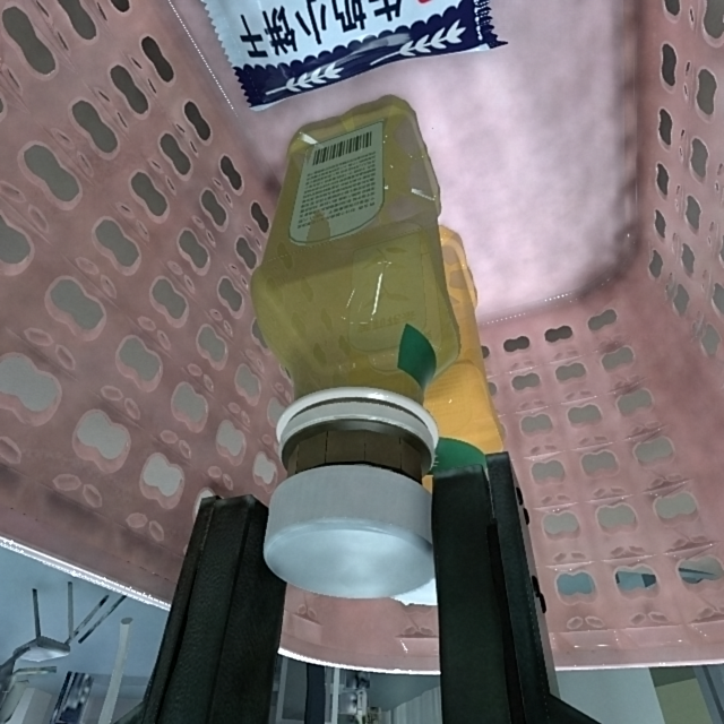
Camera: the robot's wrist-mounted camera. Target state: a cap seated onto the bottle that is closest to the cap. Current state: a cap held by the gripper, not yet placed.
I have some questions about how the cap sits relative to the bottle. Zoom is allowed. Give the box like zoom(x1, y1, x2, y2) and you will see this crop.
zoom(240, 340, 520, 620)
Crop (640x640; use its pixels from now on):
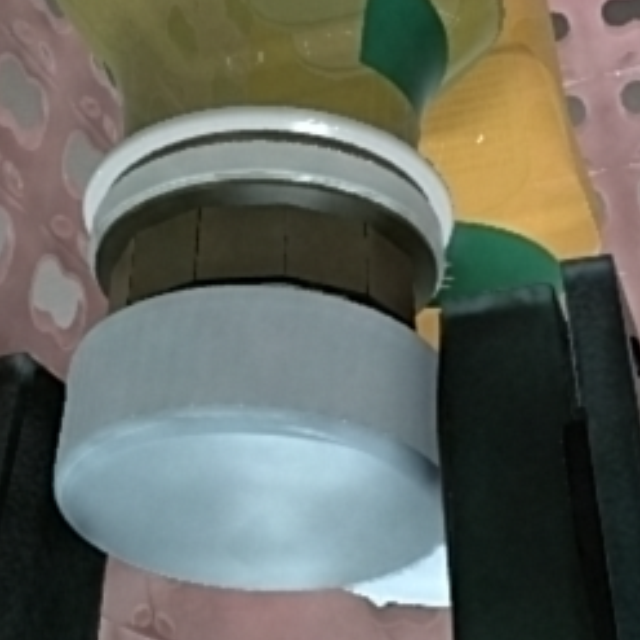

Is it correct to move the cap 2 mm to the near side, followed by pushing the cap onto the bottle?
No. That move goes the wrong way. Swing the cap's back end 5° to the far side, pivoting on its leading end. Move the cap 2 mm to the far side. Then push it straight on.

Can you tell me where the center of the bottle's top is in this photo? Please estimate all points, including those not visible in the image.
(263, 354)

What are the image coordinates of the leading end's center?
(262, 392)

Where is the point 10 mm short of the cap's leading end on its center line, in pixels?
(255, 489)

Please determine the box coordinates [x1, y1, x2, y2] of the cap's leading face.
[71, 283, 455, 477]

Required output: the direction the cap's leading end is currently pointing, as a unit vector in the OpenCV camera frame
[0.05, -0.70, 0.71]

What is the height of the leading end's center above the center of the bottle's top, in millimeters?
5

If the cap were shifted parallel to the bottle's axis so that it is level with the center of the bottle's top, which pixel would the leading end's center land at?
(263, 346)
